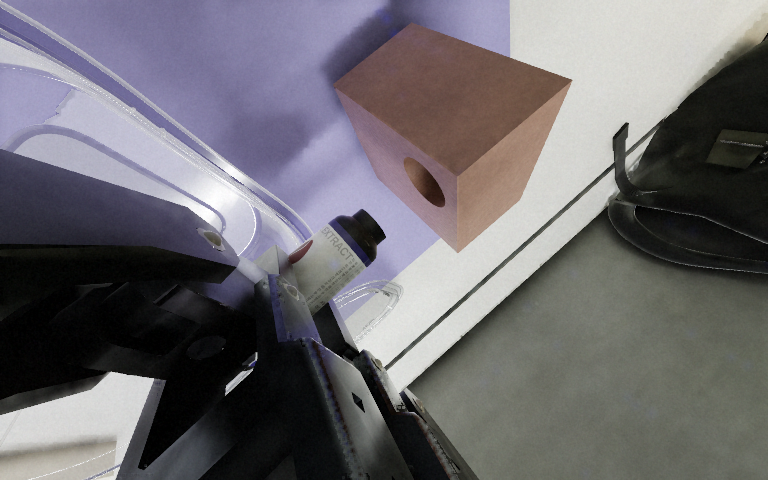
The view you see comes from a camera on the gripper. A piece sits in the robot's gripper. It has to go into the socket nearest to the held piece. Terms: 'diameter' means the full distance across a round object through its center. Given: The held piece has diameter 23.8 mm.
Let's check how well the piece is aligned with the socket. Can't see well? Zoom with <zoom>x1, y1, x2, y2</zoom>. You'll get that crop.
<zoom>250, 90, 520, 360</zoom>
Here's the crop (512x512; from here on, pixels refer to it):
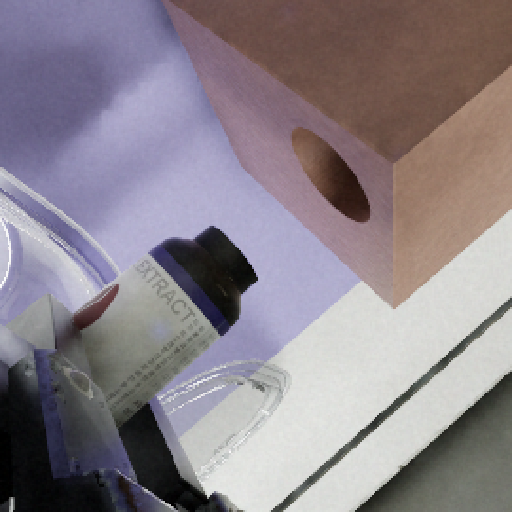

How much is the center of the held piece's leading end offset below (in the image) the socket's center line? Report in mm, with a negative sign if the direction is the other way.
-1

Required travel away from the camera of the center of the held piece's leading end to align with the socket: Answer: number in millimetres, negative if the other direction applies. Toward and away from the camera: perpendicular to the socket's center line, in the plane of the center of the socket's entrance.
+5

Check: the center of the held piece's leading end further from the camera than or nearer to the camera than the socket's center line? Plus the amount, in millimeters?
nearer, 5 mm

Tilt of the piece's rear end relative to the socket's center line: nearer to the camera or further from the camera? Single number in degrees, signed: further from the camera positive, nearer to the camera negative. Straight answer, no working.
-7

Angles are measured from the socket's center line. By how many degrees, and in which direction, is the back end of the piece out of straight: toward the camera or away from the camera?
7°, toward the camera
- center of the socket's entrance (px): x=329, y=177
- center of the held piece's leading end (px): x=233, y=253
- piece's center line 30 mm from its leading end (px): x=125, y=345
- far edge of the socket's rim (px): x=316, y=187
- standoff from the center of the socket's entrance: 29 mm
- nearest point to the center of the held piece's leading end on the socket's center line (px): x=234, y=256
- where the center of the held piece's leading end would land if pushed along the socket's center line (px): x=333, y=170
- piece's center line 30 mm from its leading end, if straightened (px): x=127, y=342
